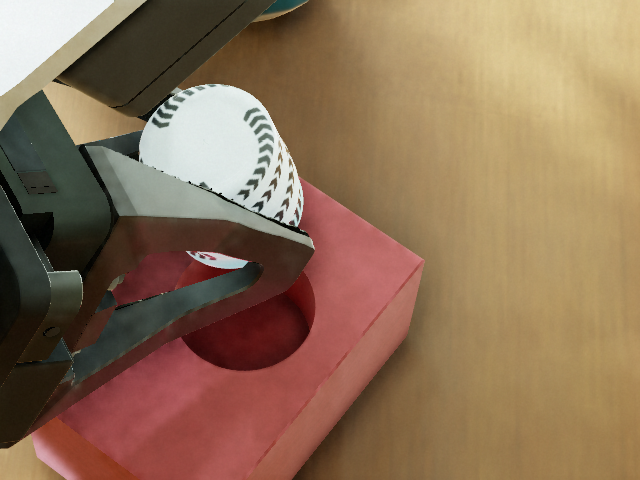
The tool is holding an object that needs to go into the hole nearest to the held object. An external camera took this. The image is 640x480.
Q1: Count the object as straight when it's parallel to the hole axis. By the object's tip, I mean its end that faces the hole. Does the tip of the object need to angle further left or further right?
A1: Further left
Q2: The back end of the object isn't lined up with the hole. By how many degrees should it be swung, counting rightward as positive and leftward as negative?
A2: +13°
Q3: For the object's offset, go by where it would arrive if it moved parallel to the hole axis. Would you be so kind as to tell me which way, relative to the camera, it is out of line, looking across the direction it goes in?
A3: Away from the camera
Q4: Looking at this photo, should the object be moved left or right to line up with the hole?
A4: It should be moved right.
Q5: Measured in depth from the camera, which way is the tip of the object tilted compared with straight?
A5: Away from the camera
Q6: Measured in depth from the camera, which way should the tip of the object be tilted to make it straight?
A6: Toward the camera
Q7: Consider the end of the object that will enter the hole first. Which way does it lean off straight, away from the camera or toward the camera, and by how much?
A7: Away from the camera, 4°
